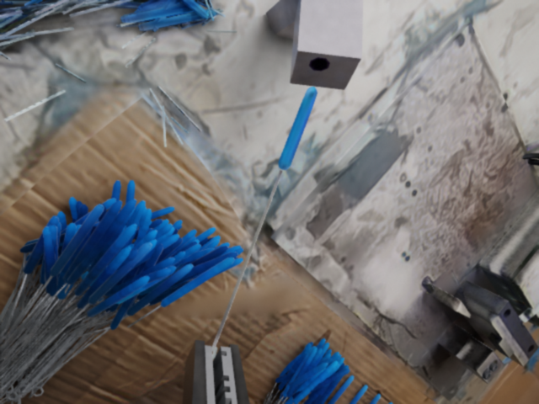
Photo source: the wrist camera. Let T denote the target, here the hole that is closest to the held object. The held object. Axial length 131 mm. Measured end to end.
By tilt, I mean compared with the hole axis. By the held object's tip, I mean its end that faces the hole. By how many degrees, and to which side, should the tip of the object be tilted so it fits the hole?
16° to the left
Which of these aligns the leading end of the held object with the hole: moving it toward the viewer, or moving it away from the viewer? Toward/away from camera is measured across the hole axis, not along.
toward
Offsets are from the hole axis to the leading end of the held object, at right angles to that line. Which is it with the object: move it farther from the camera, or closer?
Move it closer to the camera, 1.6 mm.
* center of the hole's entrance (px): [319, 64]
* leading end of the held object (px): [313, 88]
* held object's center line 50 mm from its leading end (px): [277, 180]
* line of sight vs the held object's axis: 56 degrees
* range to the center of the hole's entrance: 16.9 cm
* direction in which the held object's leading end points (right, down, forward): [0.35, -0.91, 0.22]
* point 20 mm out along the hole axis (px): [317, 101]
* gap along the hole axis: 12.1 mm
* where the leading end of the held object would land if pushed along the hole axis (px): [314, 66]
